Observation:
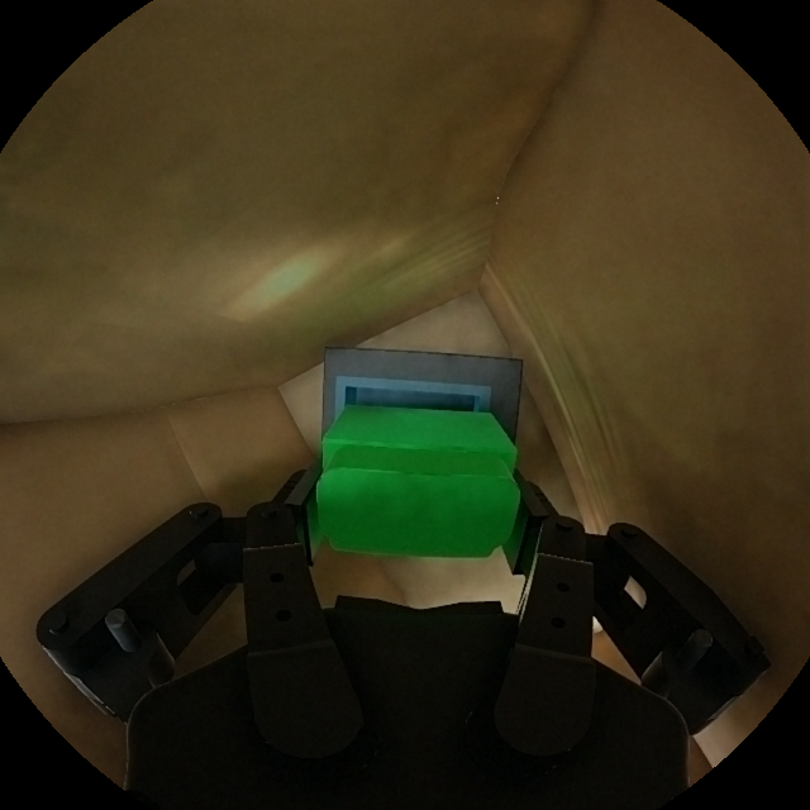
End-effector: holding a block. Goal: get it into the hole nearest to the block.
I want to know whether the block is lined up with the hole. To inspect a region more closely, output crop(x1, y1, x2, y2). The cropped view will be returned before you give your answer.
crop(250, 330, 560, 640)
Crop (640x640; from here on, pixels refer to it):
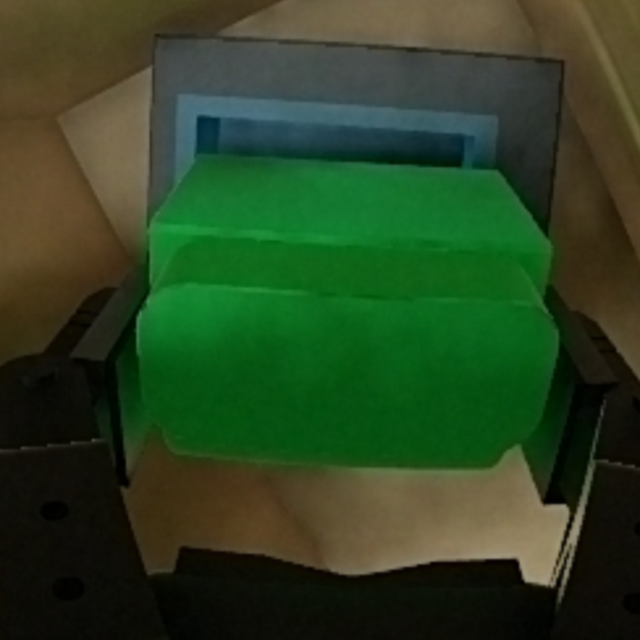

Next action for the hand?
Swing the block's back end 7 degrees to the left and 8 degrees toward the viewer, pivoting on its leading end. Move the block 5.7 mm to the left and 4.0 mm toward the viewer. Then slide it straight in.

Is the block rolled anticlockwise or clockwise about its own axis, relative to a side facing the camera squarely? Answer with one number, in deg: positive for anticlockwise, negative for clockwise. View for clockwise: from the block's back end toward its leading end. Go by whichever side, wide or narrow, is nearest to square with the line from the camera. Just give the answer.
-3
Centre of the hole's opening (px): (325, 256)
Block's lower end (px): (340, 292)
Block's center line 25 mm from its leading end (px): (340, 356)
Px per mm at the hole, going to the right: 4.5
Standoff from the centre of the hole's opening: 9.0 mm
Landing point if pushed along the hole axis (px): (344, 279)
